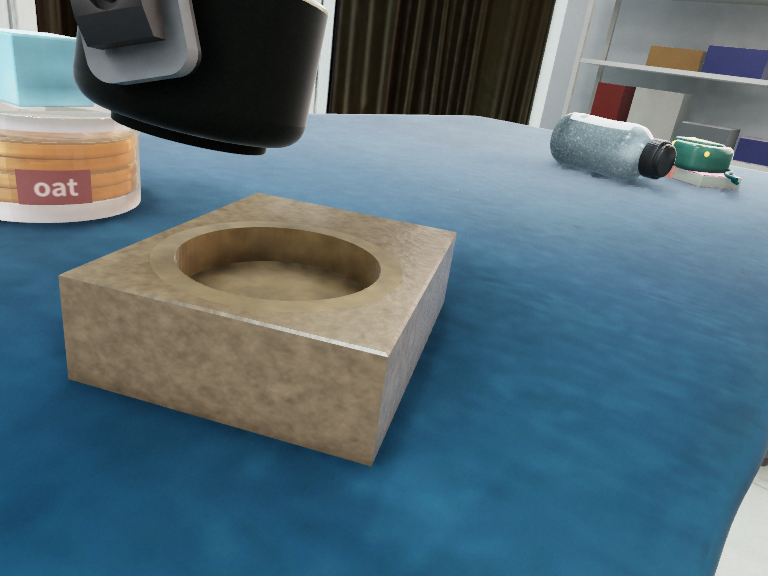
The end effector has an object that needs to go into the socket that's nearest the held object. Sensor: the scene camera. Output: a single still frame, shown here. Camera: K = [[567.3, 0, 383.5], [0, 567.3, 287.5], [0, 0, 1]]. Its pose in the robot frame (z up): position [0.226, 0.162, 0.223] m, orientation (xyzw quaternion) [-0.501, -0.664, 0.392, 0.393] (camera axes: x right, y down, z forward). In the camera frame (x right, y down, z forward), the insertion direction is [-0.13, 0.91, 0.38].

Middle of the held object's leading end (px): [191, 135]
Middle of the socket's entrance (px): [281, 258]
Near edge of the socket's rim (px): [288, 300]
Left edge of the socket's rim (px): [174, 253]
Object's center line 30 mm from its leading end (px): [210, 18]
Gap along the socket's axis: 34.8 mm
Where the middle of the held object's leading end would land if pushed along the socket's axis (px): [191, 255]

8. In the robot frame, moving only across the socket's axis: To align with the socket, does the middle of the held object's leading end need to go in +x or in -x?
-x

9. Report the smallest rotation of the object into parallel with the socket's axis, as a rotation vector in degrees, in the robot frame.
[7, 6, 0]

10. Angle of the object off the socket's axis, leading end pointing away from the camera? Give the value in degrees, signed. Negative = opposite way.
-3

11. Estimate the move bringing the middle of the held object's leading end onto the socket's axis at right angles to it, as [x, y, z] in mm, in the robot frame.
[-11.2, 23.7, 0.0]

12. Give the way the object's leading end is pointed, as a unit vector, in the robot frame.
[0.11, -0.12, -0.99]

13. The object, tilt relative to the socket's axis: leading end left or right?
Left

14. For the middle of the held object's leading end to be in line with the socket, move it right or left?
Right

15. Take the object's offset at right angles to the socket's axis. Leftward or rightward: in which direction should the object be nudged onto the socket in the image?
Rightward
